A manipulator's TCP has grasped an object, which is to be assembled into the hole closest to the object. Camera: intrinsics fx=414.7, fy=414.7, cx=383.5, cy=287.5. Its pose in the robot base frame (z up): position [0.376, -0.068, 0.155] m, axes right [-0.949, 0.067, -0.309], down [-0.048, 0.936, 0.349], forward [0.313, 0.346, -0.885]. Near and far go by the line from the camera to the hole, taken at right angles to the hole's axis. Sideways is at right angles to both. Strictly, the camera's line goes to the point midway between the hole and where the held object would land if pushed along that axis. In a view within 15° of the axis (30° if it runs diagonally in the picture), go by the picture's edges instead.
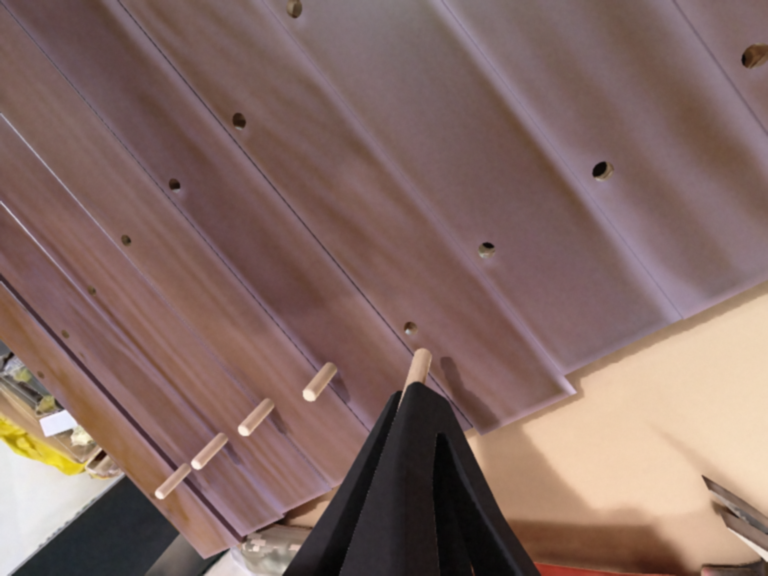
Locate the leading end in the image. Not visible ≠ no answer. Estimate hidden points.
(423, 354)
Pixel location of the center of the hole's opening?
(410, 328)
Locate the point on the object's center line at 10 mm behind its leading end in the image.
(417, 374)
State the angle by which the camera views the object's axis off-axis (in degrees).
40°
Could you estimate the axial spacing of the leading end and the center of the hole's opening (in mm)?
16.0 mm
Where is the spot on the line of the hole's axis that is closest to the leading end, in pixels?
(398, 349)
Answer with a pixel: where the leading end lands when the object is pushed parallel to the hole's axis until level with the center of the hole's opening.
(433, 332)
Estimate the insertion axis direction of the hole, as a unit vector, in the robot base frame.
[0.00, 0.00, -1.00]
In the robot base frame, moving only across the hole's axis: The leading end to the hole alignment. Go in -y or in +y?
-y
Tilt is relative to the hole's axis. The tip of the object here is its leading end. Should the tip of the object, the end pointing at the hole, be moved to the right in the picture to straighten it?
Yes
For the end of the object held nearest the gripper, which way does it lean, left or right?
right
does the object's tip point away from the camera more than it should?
no
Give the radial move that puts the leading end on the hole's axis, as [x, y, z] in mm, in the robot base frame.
[8.5, -0.8, 0.0]
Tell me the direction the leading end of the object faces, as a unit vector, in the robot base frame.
[0.05, -0.16, -0.99]
